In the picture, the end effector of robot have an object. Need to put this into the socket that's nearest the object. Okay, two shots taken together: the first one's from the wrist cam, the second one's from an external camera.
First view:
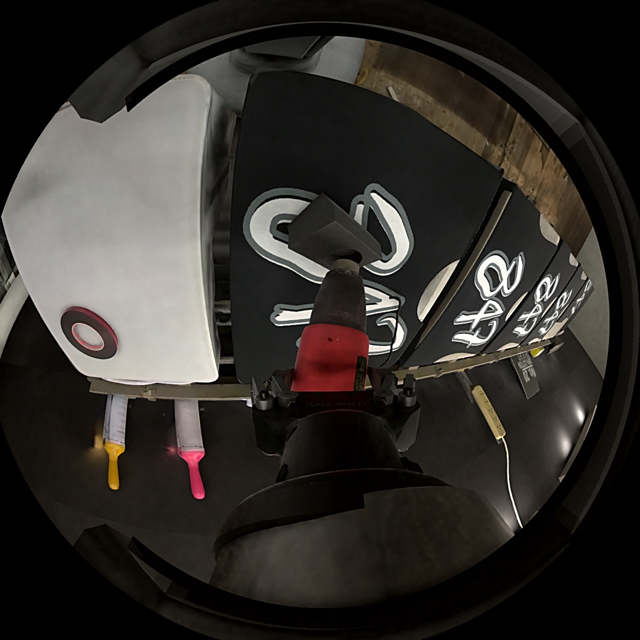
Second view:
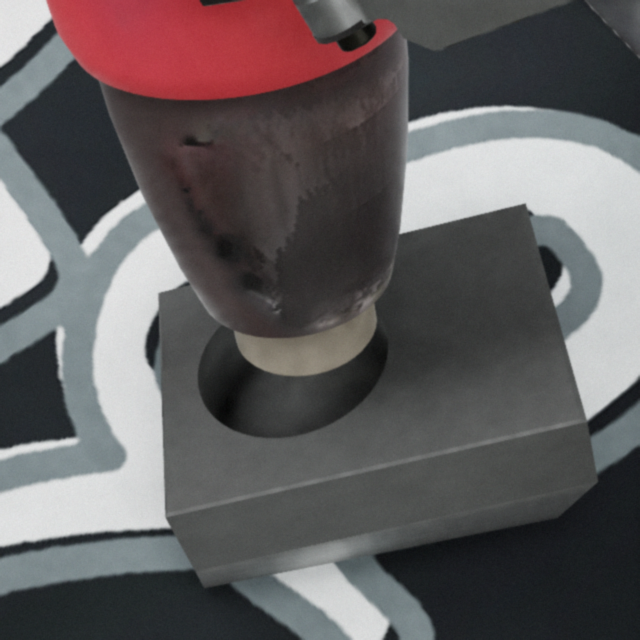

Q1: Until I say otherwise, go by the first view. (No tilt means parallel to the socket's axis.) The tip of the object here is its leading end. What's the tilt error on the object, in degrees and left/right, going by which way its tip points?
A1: 10° right

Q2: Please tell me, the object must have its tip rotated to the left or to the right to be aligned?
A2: To the left.

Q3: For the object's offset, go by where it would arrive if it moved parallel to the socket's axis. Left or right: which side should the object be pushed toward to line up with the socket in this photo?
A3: left

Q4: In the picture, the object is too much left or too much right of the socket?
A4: Too much right

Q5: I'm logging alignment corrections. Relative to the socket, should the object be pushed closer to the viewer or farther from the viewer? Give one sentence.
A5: It should be pushed farther from the viewer.
